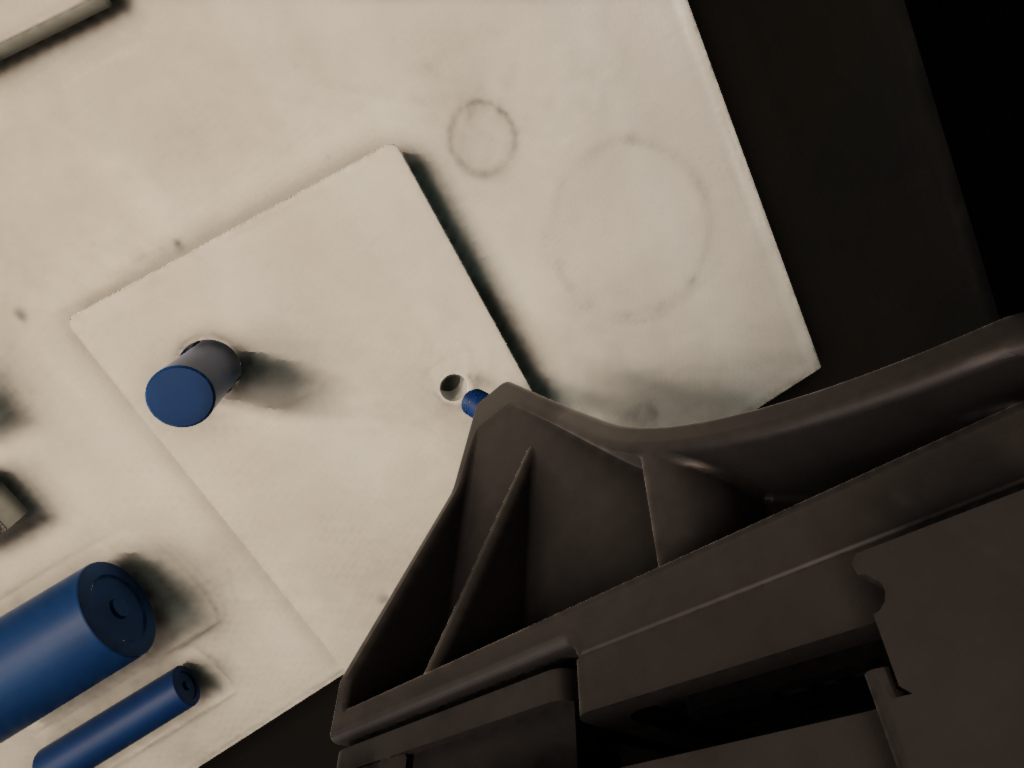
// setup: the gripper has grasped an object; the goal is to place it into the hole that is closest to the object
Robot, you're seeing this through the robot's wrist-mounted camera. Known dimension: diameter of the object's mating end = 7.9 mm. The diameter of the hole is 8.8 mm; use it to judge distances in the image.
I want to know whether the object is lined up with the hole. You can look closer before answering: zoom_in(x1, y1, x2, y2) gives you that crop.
zoom_in(410, 330, 510, 430)
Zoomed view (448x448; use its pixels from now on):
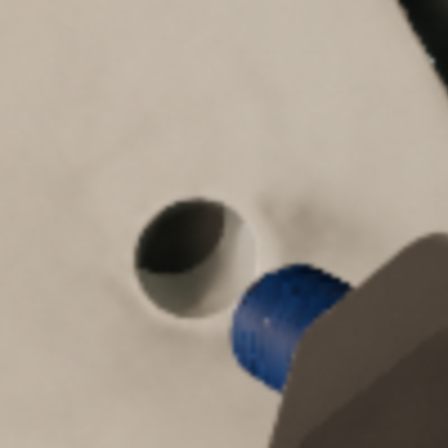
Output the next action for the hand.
Tilt the object's tail end 12° left, pivoting on its leading end. Shift the object 3.6 mm down in the image. Then guide it straight in.
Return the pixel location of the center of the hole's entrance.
(197, 259)
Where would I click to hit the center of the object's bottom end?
(288, 323)
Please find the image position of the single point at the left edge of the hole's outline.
(136, 262)
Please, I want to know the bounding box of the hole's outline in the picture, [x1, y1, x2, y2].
[137, 200, 256, 317]
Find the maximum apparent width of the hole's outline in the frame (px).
122
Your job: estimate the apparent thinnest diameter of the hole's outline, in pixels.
115
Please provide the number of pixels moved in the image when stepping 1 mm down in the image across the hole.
13.2
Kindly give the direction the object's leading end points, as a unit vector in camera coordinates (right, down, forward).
[-0.45, -0.20, 0.87]
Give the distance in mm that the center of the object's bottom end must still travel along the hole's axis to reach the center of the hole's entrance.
33.4 mm
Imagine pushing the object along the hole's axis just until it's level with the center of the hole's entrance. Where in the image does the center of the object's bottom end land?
(200, 211)
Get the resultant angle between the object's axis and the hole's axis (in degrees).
12
